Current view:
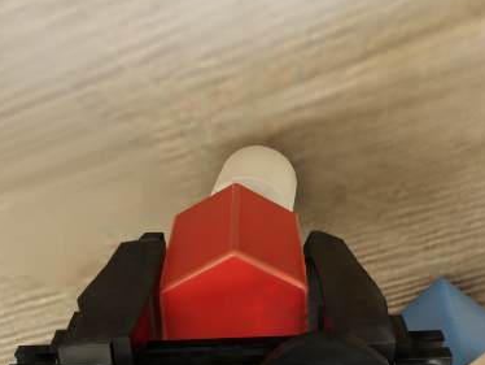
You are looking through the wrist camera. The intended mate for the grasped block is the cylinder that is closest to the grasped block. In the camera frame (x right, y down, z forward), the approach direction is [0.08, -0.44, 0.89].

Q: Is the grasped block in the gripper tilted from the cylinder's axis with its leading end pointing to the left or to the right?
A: Left

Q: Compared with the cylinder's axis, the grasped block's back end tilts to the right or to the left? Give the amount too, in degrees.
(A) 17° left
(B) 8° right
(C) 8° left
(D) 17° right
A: B

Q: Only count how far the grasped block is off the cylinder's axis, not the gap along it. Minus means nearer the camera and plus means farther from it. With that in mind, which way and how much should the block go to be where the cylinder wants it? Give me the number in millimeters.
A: -4.2 mm

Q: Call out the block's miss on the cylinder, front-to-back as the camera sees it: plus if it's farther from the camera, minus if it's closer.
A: +4.2 mm

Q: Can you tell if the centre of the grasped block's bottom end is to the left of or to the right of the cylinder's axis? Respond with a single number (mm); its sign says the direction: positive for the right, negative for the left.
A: -0.7

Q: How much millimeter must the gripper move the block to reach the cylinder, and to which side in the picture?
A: 0.7 mm to the right

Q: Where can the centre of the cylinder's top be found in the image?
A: (247, 217)

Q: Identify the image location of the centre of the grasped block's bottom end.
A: (237, 244)

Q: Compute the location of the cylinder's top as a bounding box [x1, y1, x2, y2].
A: [204, 177, 290, 254]

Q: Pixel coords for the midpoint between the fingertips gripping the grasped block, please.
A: (236, 266)

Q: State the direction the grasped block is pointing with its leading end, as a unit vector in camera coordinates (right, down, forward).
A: [-0.06, -0.47, 0.88]

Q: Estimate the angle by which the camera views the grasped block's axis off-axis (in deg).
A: 31

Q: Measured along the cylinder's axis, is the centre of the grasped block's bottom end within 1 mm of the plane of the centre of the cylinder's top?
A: No

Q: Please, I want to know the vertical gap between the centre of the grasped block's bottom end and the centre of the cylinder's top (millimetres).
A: 12.1

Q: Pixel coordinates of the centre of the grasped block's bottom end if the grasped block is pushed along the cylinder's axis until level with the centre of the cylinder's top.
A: (242, 227)

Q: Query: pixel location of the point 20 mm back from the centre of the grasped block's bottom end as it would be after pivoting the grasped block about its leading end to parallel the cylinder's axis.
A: (226, 278)
